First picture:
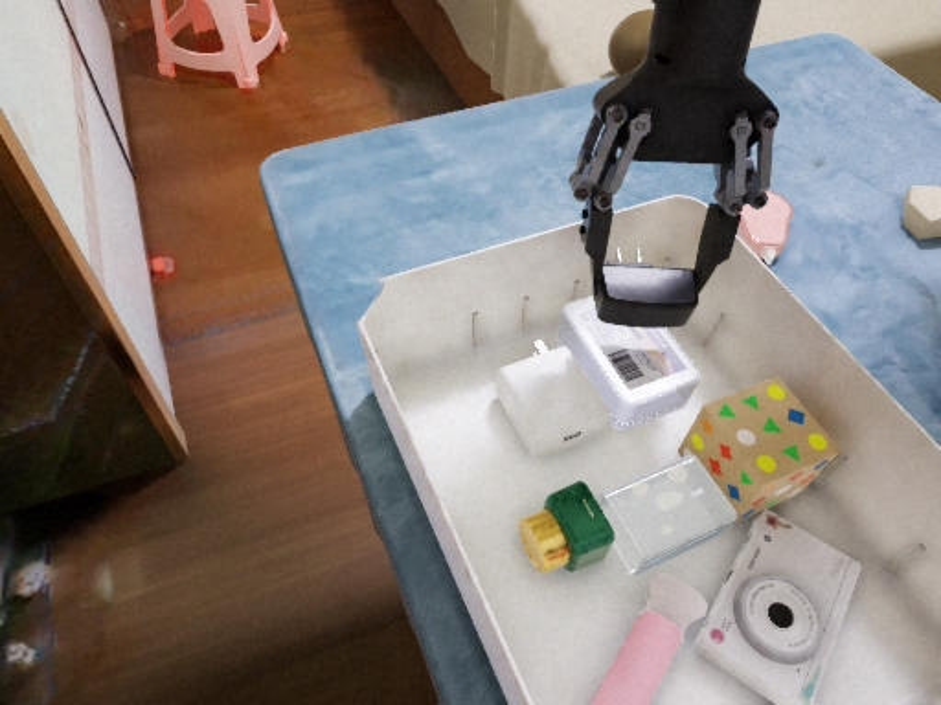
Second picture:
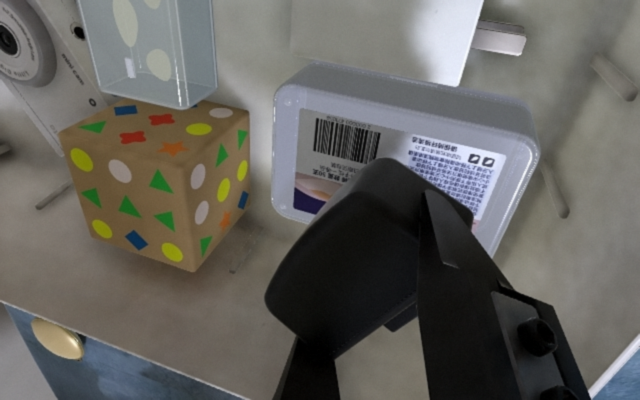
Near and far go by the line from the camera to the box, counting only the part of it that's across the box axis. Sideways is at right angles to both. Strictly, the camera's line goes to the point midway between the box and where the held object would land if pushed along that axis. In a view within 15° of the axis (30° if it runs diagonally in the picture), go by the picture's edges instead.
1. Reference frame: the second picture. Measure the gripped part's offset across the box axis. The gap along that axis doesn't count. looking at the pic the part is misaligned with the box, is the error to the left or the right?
to the right

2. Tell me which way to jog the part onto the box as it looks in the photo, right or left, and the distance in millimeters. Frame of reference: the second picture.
Left, 0.6 millimeters

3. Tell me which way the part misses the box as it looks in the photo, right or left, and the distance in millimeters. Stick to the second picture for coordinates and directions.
Right, 0.6 millimeters

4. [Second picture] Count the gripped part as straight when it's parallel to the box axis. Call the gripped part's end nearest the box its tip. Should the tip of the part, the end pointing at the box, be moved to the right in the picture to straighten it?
No
